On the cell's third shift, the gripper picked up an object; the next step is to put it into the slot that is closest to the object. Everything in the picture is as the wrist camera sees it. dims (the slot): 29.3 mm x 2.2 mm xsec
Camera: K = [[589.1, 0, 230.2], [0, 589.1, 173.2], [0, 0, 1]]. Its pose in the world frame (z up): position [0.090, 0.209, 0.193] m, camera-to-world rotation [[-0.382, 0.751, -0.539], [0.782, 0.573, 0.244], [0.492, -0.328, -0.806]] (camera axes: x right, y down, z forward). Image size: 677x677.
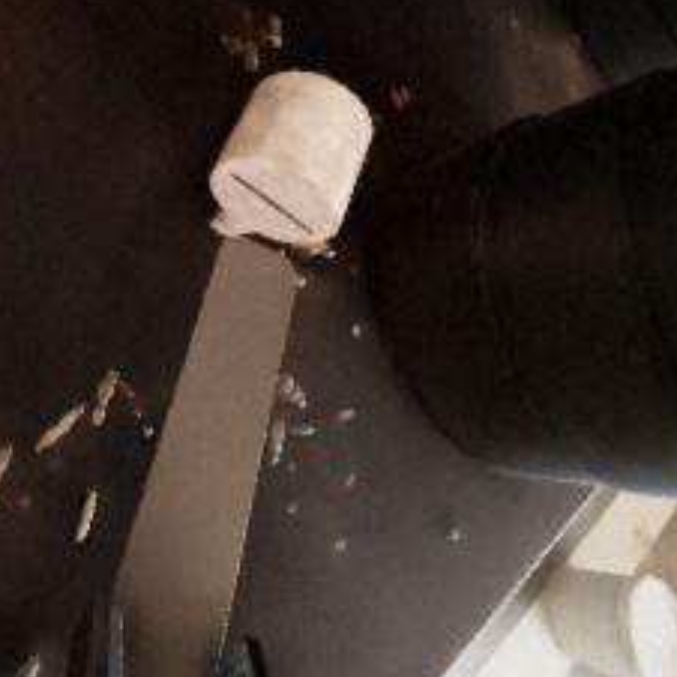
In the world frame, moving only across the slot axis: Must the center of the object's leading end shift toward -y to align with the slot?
Yes

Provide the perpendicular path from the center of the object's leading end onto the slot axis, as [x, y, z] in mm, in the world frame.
[0.0, -3.5, 1.0]

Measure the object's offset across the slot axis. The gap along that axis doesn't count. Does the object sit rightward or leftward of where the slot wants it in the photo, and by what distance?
Rightward, 2.8 mm

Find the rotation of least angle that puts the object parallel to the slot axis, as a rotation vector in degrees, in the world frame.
[0, 3, -7]
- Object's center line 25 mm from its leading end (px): (244, 318)
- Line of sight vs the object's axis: 63 degrees
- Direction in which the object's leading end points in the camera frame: [0.25, -0.80, 0.54]
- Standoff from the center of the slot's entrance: 14.7 mm
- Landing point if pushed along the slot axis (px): (279, 210)
